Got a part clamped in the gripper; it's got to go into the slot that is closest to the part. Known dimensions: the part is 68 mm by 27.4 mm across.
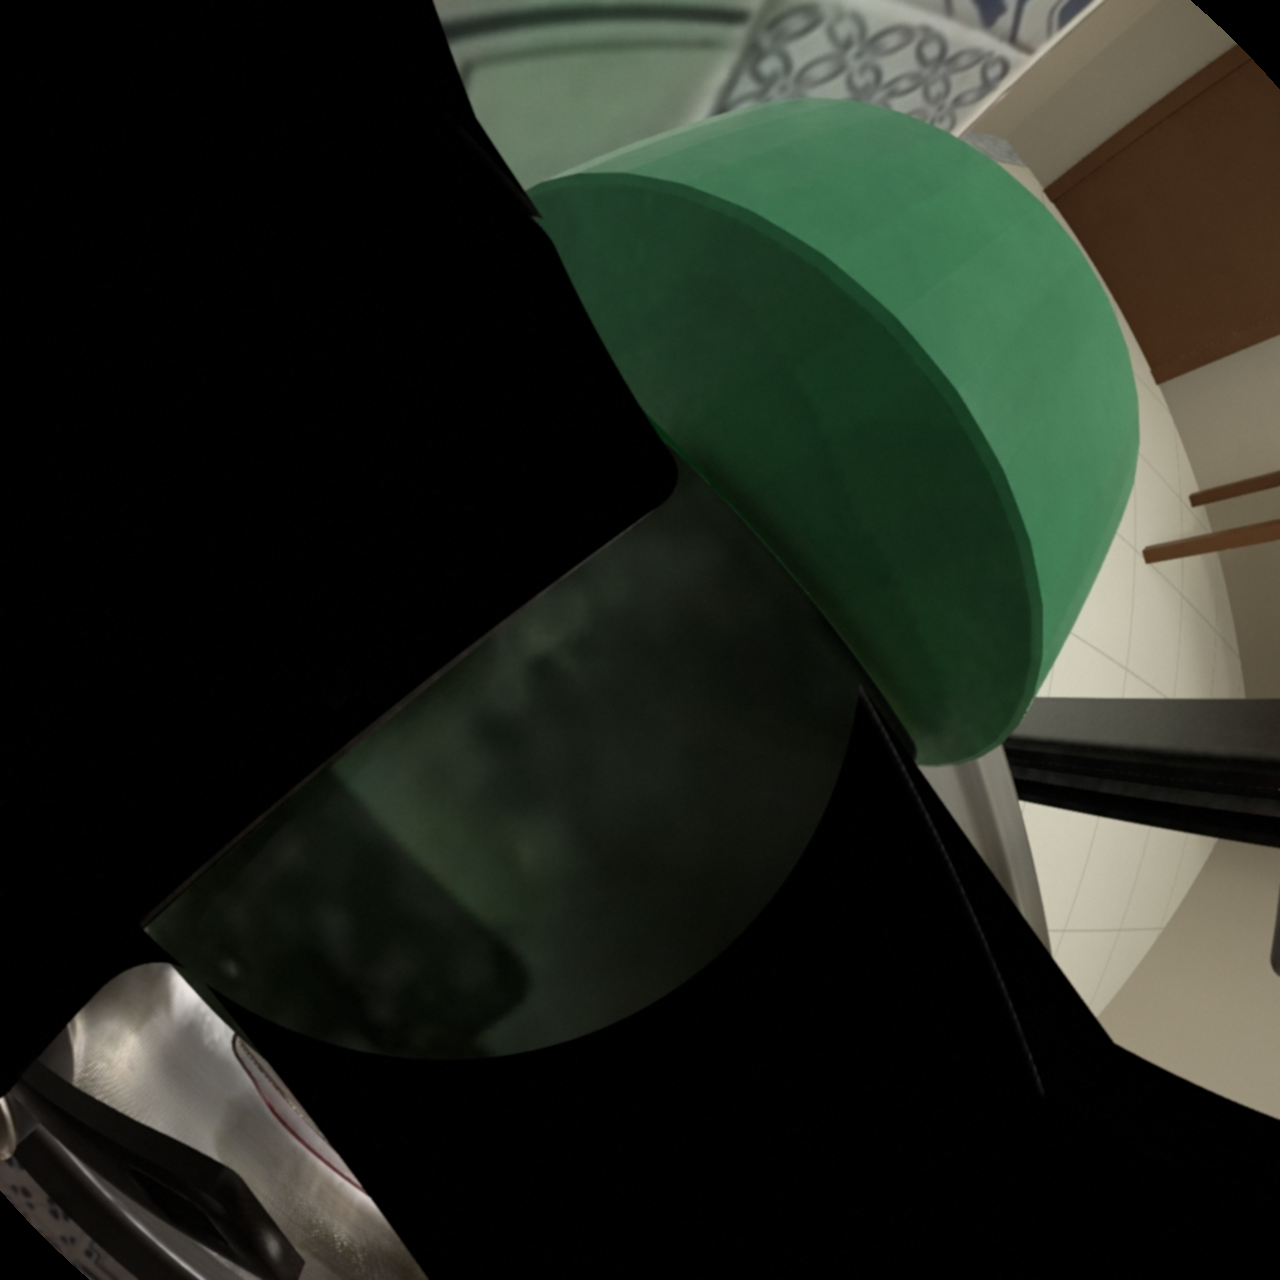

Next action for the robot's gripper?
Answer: Swing the part's back end 3° to the far side, pivoting on its leading end. Move the part 19.3 mm toward the top of the picture and 4.9 mm to the far side. Then guide it straight in.

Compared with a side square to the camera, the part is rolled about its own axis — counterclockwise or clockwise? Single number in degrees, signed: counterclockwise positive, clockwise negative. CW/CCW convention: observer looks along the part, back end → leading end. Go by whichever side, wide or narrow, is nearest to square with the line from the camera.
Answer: -15
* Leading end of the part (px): [775, 608]
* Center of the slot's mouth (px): [695, 527]
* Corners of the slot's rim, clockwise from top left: [564, 329], [878, 678], [786, 678], [547, 416]
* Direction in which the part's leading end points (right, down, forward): [0.69, -0.67, 0.26]
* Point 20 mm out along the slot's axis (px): [613, 603]
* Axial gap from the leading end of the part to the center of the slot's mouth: 2.1 mm
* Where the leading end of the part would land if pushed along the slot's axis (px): [783, 599]
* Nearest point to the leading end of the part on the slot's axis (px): [687, 534]
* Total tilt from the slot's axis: 3°
